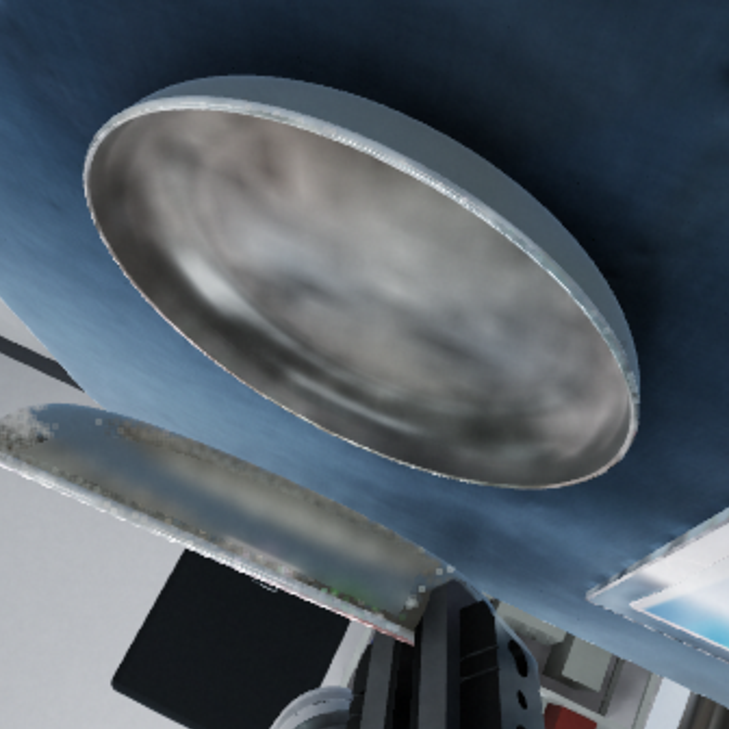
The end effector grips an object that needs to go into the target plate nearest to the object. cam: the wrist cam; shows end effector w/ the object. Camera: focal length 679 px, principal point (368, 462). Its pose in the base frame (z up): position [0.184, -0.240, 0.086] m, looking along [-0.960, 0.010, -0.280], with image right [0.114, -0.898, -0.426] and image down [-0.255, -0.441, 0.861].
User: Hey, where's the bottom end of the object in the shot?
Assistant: (277, 503)

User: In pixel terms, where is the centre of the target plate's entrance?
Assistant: (347, 349)

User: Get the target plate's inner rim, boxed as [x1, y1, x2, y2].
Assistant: [89, 112, 629, 485]

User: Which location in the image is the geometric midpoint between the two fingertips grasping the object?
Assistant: (444, 650)

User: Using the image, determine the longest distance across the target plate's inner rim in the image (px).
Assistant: 601 px

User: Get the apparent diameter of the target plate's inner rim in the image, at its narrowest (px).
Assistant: 265 px

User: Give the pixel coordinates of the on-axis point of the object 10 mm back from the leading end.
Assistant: (260, 538)

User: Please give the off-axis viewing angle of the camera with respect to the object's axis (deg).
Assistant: 84 degrees

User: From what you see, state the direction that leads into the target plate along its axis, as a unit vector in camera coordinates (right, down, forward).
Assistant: [0.43, -0.86, 0.28]

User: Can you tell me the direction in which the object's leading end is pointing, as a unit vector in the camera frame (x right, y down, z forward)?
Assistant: [0.39, -0.90, 0.21]

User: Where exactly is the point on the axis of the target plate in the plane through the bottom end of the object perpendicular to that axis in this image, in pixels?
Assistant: (276, 482)

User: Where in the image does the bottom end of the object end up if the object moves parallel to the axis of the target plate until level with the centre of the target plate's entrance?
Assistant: (339, 385)

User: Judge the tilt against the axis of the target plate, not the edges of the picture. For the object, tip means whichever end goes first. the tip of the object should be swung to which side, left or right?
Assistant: right

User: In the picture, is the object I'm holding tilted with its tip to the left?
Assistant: Yes

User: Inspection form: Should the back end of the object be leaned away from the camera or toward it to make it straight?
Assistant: The back end should be leaned 4° toward the camera.

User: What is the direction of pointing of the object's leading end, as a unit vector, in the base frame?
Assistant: [0.07, 0.05, -1.00]

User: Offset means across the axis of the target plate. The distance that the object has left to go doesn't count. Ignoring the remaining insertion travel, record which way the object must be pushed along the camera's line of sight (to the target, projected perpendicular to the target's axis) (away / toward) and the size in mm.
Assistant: Toward, 24 mm

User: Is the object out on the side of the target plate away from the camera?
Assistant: Yes

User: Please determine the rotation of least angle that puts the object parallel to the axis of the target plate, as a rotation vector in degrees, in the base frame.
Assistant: [-3, 4, 0]

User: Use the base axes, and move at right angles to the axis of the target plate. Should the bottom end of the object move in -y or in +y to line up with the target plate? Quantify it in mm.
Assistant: 0 mm
